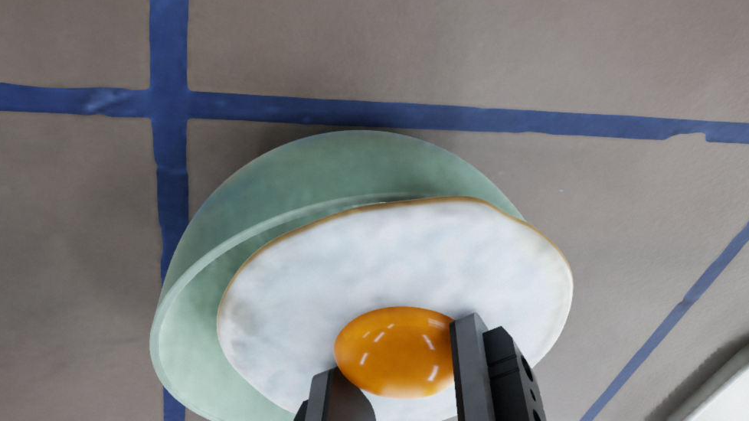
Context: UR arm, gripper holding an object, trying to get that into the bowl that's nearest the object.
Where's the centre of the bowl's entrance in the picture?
(362,340)
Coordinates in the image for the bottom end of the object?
(402,322)
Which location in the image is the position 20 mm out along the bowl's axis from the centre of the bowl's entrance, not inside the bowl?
(374,401)
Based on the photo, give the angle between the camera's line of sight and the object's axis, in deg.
53°
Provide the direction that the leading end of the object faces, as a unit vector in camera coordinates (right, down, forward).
[-0.08, -0.67, 0.73]
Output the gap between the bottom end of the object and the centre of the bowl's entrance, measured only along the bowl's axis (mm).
8 mm
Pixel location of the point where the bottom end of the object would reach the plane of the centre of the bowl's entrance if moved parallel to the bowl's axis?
(395,297)
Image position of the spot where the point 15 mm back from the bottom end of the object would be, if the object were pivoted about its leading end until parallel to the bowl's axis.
(414,371)
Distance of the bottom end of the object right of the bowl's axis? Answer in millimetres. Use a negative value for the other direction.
12
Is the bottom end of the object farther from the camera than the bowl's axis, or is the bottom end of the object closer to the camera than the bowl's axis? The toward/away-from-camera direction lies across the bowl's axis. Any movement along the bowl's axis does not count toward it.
closer
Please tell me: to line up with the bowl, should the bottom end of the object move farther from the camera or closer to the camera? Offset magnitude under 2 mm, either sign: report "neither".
farther
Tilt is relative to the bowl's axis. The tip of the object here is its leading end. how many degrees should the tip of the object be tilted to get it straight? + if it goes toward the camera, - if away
+4°
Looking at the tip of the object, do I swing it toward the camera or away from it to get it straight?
Toward
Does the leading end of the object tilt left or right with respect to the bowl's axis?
right
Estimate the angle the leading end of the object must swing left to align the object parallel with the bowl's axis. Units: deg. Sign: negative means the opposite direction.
5
